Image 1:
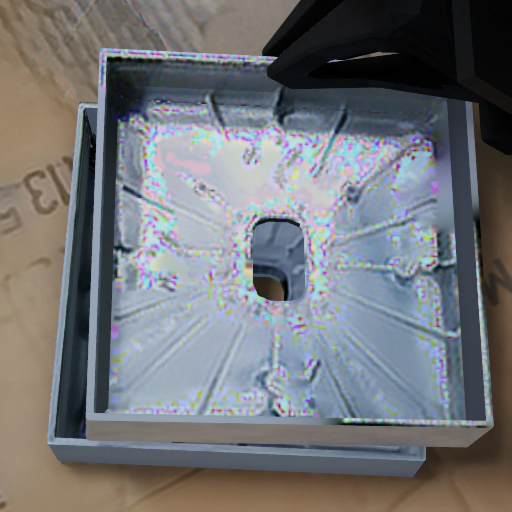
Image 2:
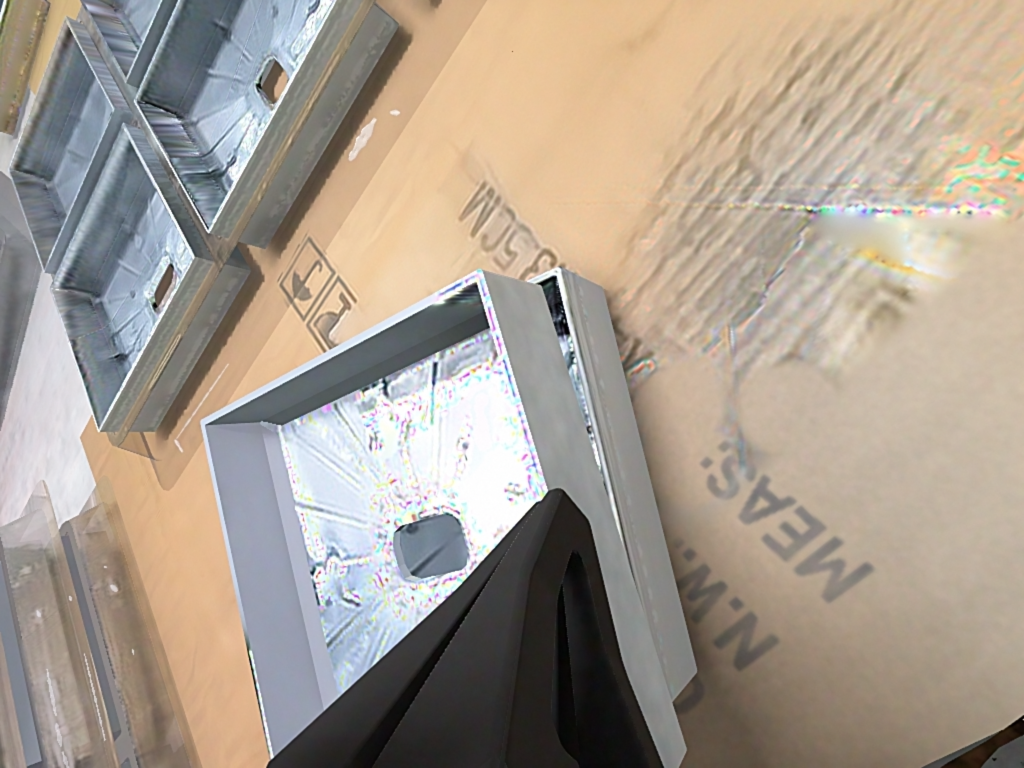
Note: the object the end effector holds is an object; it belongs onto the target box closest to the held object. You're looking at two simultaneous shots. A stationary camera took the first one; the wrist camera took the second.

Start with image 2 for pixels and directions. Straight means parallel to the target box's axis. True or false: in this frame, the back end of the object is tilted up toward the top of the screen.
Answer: False

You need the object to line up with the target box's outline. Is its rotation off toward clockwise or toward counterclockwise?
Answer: It's off toward counterclockwise.

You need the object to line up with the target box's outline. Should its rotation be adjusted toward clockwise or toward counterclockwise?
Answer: It should be adjusted toward clockwise.

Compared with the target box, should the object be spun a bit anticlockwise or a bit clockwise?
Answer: clockwise

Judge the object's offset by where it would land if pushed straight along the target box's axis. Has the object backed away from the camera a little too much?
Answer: No

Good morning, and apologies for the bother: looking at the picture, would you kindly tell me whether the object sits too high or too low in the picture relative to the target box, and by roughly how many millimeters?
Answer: Too low, by 11.7 mm

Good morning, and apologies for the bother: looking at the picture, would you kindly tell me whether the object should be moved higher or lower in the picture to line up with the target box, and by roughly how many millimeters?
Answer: Higher, by 11.7 mm
